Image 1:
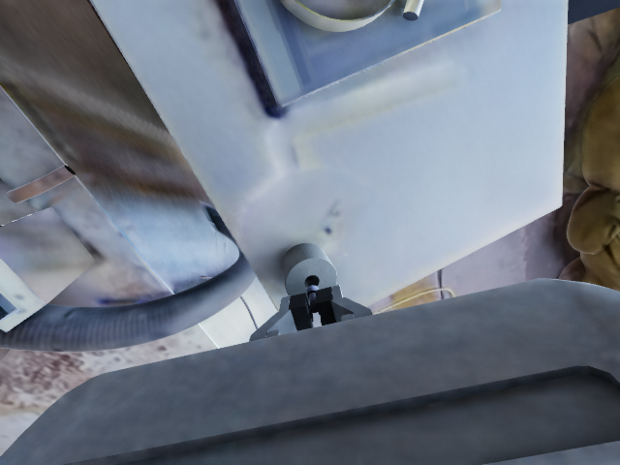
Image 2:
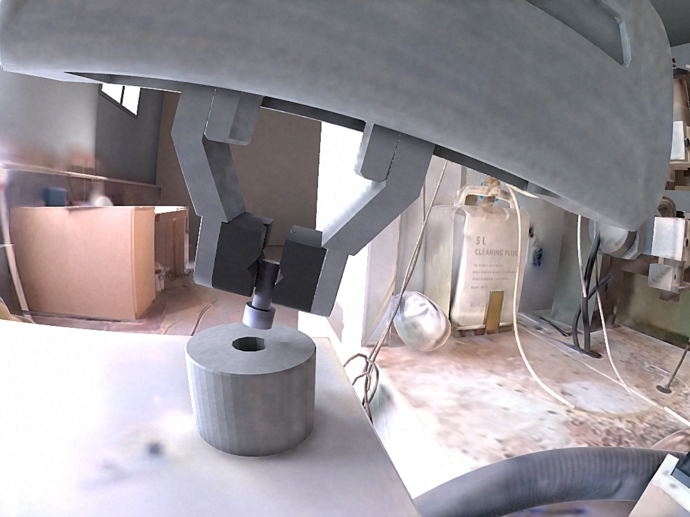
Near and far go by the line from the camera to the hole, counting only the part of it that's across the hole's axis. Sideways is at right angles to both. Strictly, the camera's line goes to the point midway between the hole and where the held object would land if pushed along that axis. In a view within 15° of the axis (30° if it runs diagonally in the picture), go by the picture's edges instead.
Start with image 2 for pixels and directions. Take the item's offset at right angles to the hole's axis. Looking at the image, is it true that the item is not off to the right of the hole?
No

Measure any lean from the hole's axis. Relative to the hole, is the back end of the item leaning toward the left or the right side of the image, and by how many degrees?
Toward the right side, 13 degrees

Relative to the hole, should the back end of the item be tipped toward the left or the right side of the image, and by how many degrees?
Toward the left side, 13 degrees

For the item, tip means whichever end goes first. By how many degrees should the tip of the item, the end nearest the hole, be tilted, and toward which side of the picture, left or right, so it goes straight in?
13° to the right

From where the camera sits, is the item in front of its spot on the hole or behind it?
behind

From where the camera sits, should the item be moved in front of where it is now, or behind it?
in front
